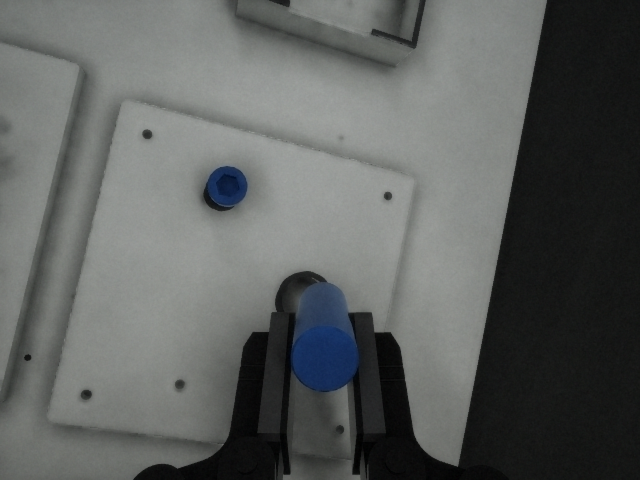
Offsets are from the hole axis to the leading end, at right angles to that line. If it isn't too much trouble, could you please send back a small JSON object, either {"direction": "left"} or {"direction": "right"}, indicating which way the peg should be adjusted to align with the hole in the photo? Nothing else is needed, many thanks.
{"direction": "left"}
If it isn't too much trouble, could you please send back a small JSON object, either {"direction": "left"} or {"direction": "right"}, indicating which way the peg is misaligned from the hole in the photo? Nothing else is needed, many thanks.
{"direction": "right"}
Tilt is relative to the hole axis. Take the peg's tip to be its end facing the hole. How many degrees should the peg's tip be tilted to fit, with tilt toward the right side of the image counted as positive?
-14°
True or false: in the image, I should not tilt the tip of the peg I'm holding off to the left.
False
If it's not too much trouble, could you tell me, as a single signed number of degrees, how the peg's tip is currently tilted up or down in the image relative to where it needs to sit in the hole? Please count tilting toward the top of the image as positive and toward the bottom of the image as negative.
+8°
